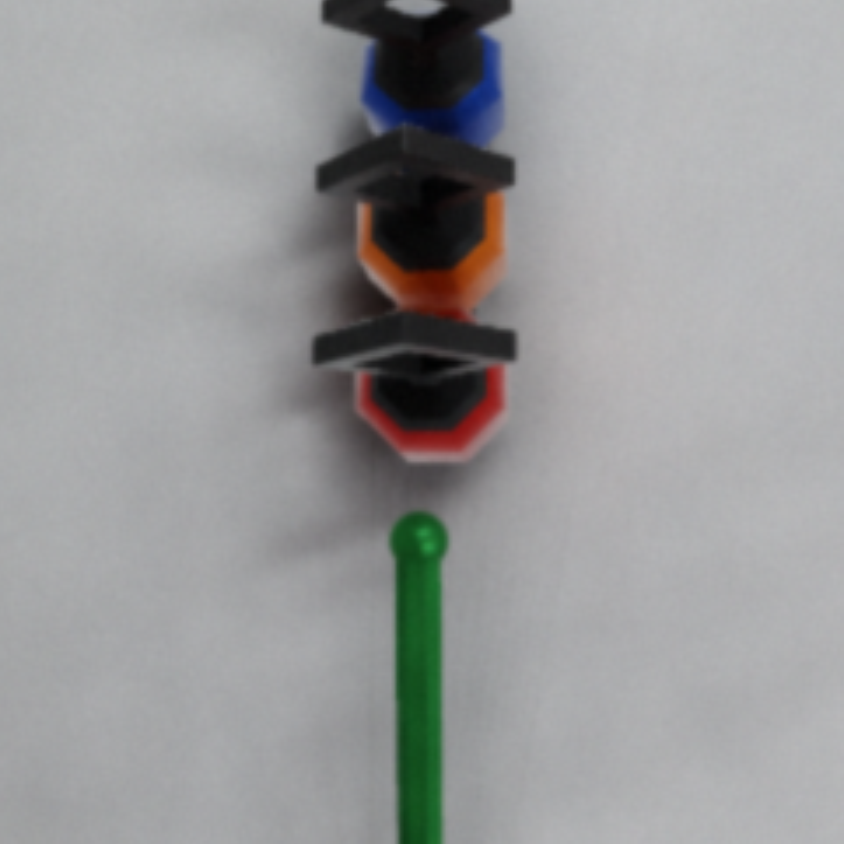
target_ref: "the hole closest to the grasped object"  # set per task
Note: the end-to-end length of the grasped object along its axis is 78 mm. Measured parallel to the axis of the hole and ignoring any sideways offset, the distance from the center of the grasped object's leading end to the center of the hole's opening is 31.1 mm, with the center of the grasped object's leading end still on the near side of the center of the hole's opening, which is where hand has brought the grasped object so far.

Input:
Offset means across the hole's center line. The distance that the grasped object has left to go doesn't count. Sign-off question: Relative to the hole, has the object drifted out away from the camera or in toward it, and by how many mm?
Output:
In toward the camera, 3.1 mm
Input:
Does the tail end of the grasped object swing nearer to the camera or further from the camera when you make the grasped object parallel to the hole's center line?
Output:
further
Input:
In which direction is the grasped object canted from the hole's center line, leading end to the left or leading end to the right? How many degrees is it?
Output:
0°
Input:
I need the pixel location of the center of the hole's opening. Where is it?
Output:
(414, 188)
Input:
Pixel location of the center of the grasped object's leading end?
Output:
(418, 510)
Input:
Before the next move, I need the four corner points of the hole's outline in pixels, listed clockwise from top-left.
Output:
(352, 190), (407, 166), (477, 186), (420, 207)
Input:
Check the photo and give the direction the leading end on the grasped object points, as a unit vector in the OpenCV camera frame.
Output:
[-0.01, -1.00, 0.02]
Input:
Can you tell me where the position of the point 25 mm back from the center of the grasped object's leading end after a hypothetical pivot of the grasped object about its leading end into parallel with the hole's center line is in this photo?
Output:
(421, 790)
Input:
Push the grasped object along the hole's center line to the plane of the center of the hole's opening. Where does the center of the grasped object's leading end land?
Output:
(418, 177)
